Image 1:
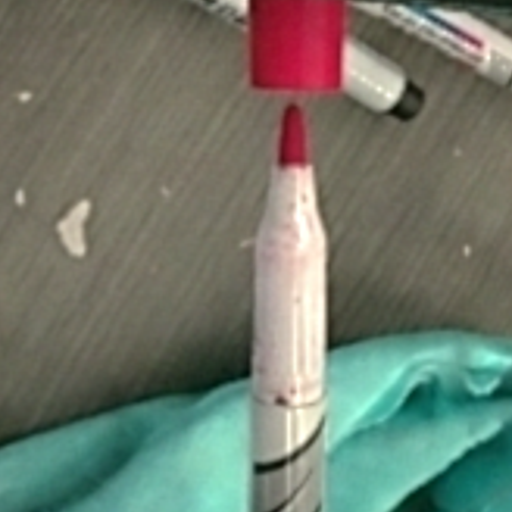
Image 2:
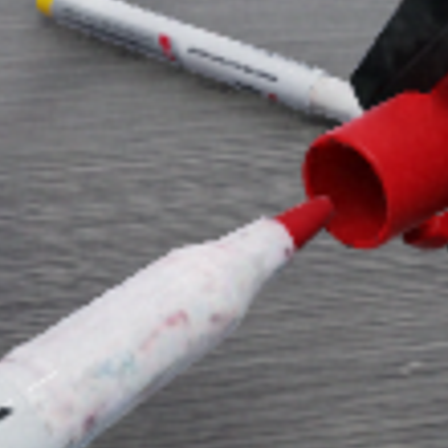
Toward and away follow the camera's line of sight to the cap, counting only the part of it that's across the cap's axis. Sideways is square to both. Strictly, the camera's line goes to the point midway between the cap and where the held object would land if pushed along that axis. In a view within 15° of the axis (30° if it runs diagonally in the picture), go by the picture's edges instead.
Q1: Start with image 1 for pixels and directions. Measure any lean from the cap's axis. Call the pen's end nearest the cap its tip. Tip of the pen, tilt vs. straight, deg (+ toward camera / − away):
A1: 5°

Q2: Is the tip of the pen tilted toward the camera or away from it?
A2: toward

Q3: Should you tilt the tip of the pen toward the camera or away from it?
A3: away
